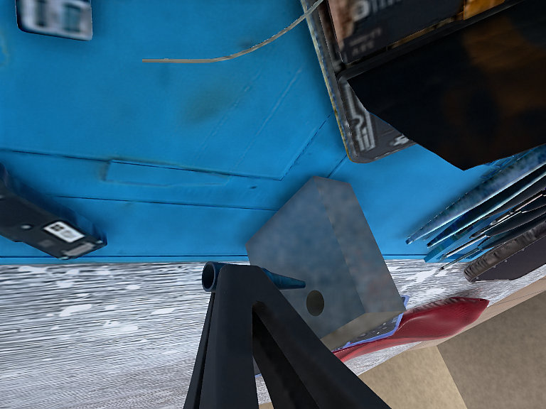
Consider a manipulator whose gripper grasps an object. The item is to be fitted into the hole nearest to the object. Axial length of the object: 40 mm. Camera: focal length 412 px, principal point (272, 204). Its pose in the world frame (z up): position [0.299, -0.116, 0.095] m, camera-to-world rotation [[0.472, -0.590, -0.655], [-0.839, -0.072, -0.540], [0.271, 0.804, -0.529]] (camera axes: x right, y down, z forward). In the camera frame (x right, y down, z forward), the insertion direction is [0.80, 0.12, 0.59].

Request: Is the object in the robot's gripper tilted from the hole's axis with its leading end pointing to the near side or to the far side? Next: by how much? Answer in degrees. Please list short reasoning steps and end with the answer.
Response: Leading end at (304, 284)
30 mm back along its center line: (234, 278)
If it were straight, that would be at (236, 284)
The difference has a component of 1.3 px to the far side
At about 1.59 px/mm, that's 1.3 / 1.59 = 0.8 mm
Its rear end leans asin(0.8 / 30) = 2° that way, so its leading end points to the near side
Answer: 2 degrees to the near side
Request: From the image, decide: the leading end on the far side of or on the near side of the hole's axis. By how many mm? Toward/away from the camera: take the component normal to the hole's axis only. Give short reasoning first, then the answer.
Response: Leading end at (304, 284), hole at (315, 303)
Gap along the axis ≈ 1.3 mm
Pushed straight in, it lands at (306, 284)
Its miss has a component of 7.5 px to the far side
Scale that way ≈ 1.81 px/mm
Offset = 7.5 / 1.81 = 4.1 mm
Answer: 4.1 mm to the far side
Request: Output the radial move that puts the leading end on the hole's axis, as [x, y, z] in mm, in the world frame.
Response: [0.9, -0.1, 7.8]
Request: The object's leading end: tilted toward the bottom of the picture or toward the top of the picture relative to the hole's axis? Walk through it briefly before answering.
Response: Leading end at (304, 284)
30 mm back along its center line: (234, 278)
If it were straight, that would be at (236, 284)
The difference has a component of 6.4 px toward the top of the picture
At about 3.05 px/mm, that's 6.4 / 3.05 = 2.1 mm
Its rear end leans asin(2.1 / 30) = 4° that way, so its leading end points toward the bottom of the picture
Answer: Down
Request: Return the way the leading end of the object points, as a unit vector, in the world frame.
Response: [-0.08, -0.99, 0.08]
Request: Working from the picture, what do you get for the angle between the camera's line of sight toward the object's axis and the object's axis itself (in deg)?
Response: 51
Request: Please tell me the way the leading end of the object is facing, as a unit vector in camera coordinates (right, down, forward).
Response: [0.81, 0.18, 0.55]
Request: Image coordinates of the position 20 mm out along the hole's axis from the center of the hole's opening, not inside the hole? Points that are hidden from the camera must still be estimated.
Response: (271, 304)
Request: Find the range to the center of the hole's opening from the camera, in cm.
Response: 15.6 cm
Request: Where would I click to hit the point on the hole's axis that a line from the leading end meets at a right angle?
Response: (312, 303)
